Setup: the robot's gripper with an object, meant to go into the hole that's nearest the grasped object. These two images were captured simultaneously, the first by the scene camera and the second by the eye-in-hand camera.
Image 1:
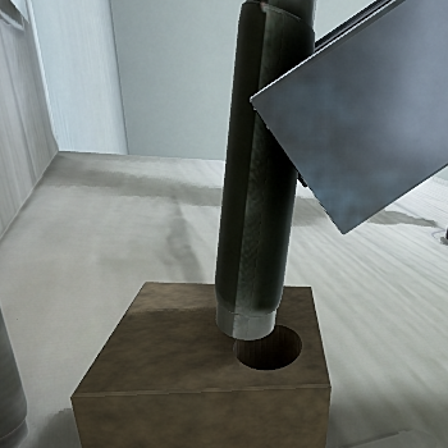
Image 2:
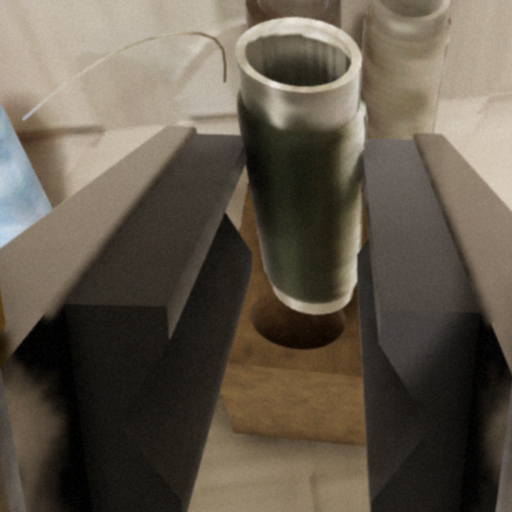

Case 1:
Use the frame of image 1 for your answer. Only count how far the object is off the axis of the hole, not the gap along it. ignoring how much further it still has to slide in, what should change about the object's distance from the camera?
make it closer
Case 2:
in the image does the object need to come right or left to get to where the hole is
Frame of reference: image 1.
right
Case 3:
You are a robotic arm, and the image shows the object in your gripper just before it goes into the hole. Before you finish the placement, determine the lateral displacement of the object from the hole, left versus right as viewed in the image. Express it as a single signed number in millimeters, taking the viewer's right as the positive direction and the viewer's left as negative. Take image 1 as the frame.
-4.5 mm
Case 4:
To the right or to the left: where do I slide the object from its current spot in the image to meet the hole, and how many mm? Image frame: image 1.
To the right, 4.5 mm
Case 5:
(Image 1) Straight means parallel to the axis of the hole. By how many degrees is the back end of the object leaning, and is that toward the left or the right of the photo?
6°, toward the right.
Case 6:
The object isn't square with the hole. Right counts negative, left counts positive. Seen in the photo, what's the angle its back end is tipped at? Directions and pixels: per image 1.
-6°
